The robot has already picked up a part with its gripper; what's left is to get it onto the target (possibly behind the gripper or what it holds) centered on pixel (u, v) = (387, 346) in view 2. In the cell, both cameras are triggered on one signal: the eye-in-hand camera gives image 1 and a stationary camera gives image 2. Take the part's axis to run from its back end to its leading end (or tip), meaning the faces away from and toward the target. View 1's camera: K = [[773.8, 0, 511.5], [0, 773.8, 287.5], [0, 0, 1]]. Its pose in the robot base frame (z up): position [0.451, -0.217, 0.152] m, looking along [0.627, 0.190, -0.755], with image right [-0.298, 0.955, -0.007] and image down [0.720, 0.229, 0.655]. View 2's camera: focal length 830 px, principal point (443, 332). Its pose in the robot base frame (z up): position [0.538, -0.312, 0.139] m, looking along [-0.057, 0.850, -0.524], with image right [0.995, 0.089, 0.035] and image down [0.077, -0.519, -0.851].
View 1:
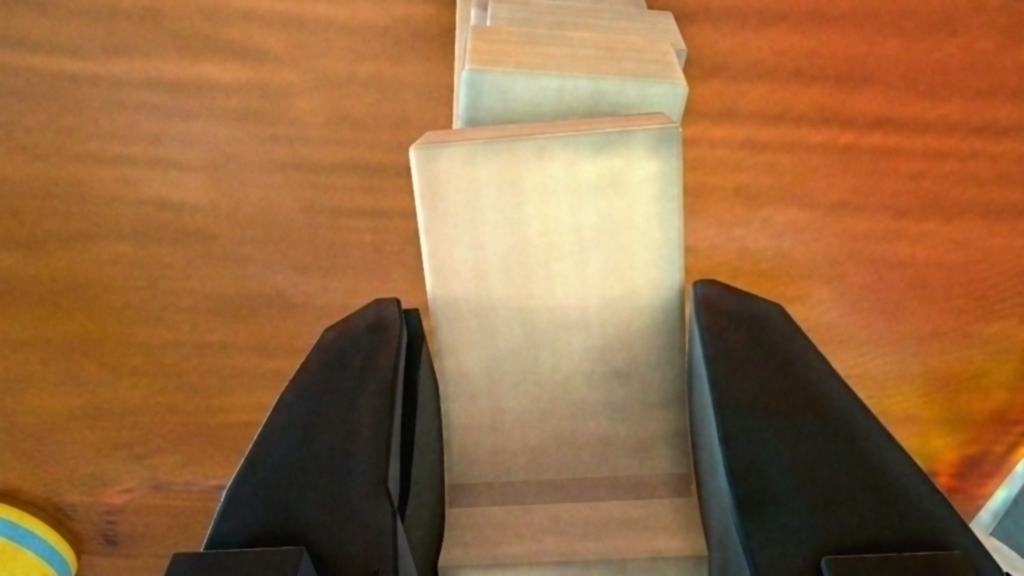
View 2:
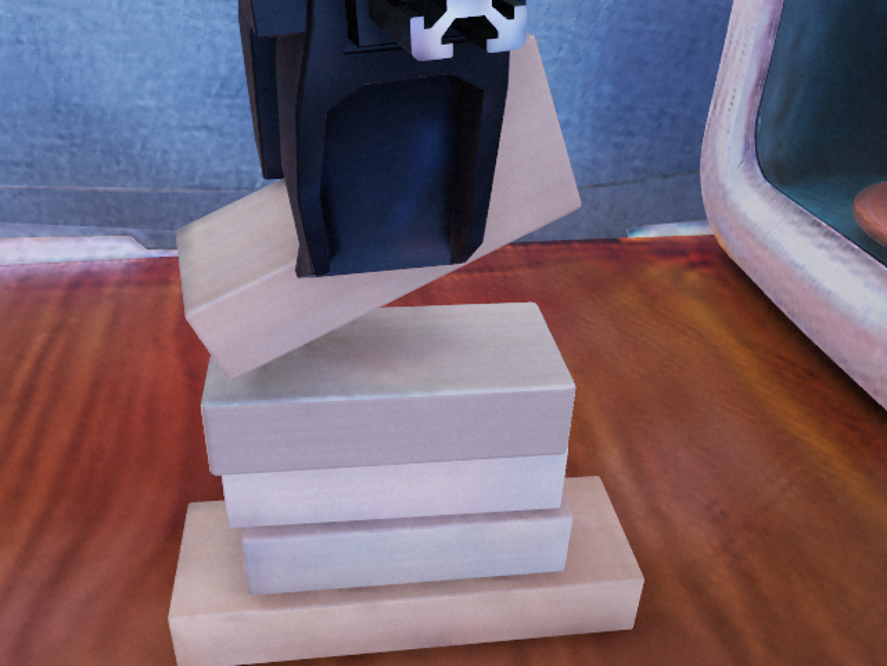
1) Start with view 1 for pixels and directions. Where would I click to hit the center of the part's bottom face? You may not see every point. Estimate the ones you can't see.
(560, 344)
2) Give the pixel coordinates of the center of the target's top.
(550, 262)
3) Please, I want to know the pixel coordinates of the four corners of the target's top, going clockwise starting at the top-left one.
(457, 65), (695, 83), (615, 400), (446, 390)
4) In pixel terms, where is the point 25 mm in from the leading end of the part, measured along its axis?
(563, 436)
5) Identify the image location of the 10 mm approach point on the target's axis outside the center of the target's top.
(552, 306)
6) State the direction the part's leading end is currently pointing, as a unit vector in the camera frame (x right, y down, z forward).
[0.05, -0.32, 0.95]
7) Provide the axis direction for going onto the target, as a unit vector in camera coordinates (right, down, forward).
[0.01, -0.66, 0.76]
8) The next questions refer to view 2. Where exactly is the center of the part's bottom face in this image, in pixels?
(384, 252)
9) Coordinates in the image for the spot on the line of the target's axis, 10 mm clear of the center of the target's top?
(387, 296)
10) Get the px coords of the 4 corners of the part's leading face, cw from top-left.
(213, 290), (511, 144), (584, 207), (229, 384)
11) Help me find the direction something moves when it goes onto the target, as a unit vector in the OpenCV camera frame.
[-0.04, 0.85, 0.52]
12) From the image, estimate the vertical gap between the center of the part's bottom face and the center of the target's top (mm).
18.0 mm
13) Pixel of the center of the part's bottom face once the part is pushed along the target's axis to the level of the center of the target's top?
(384, 344)
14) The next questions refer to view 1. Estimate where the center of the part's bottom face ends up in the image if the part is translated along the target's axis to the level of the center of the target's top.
(555, 260)
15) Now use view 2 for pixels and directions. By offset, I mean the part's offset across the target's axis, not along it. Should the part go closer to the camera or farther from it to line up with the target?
Closer
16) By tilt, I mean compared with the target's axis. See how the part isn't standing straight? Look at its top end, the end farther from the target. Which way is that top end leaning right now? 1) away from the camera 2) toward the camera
2
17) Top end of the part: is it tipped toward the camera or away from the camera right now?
toward
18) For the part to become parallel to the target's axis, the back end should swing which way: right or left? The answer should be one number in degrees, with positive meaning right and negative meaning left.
22
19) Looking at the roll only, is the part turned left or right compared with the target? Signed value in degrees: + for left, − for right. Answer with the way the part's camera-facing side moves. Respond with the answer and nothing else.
-10
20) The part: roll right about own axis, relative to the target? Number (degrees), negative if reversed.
10
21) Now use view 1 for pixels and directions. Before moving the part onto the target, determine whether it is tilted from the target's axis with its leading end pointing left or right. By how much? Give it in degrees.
right, 1°
